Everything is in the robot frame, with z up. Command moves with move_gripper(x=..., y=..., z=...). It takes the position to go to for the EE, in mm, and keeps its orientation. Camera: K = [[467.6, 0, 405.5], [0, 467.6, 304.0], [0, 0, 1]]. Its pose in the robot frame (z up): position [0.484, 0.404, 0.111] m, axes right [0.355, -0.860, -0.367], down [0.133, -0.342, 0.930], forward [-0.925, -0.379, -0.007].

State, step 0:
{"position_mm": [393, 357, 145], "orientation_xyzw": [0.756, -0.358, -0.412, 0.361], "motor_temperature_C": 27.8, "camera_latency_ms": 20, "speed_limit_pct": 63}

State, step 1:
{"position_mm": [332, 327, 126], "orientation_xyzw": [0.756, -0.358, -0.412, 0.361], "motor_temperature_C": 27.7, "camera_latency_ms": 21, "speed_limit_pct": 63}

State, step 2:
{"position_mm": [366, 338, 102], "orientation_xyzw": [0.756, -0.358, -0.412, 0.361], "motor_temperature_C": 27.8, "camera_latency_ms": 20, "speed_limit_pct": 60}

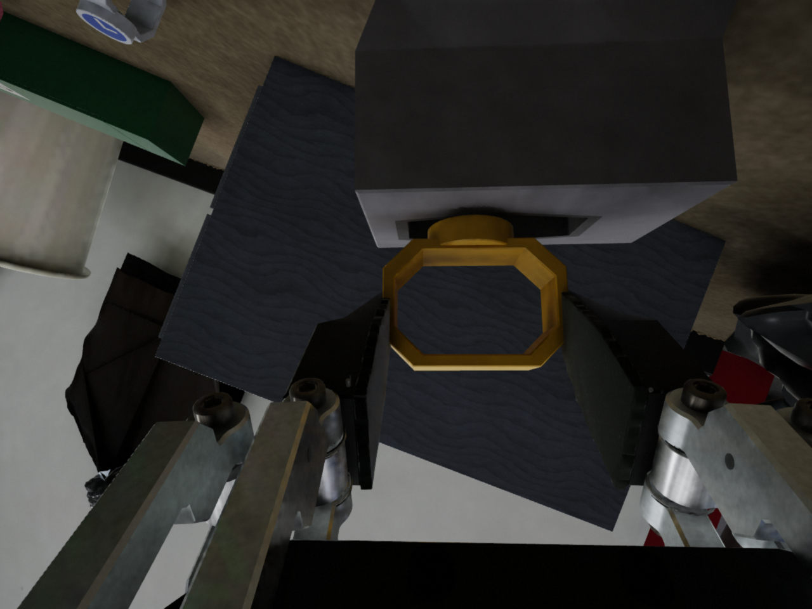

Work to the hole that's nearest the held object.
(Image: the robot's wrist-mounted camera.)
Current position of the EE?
[366, 338, 102]
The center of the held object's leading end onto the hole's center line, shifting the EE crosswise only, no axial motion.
move_gripper(x=360, y=327, z=100)
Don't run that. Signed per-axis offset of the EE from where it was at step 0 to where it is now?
[-27, -19, -43]
